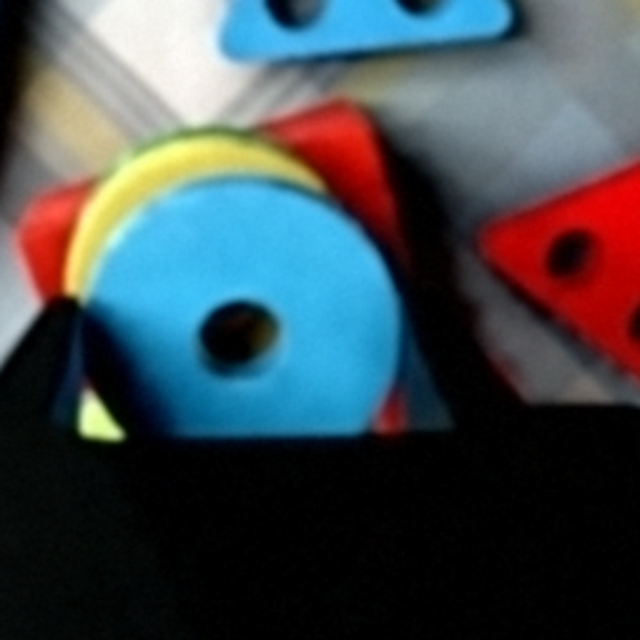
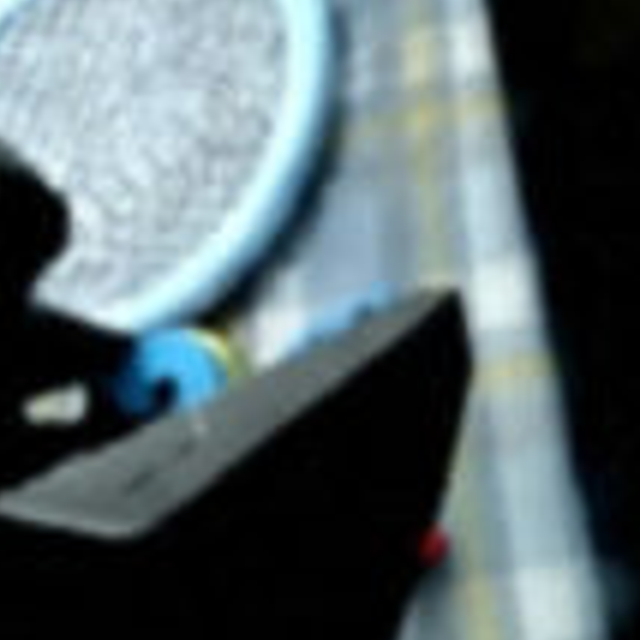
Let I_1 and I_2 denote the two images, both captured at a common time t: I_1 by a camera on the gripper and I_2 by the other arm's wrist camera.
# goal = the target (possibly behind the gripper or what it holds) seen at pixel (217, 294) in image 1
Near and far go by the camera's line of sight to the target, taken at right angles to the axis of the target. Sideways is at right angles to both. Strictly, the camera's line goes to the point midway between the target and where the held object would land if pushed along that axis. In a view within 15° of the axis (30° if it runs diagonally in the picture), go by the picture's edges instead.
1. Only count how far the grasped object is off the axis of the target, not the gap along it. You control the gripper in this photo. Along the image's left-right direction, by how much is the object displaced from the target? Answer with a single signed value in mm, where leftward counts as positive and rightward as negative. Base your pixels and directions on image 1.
-2.8 mm
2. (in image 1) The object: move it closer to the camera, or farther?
Closer
